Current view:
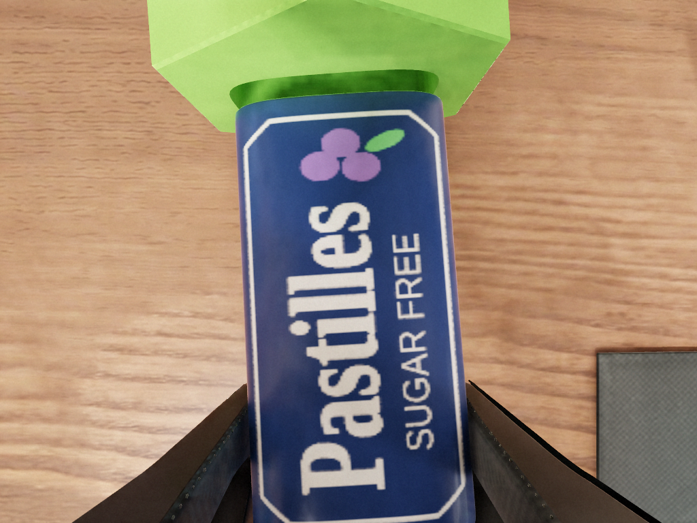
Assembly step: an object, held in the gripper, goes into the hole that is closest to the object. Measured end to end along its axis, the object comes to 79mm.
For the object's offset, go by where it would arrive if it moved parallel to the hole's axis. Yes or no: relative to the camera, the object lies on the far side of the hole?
No

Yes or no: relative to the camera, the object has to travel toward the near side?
No

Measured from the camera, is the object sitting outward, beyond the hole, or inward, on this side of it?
Inward

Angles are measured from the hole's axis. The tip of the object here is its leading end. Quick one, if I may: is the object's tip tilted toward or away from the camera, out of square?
Away

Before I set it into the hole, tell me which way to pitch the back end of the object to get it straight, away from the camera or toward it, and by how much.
Away from the camera by 4.3°
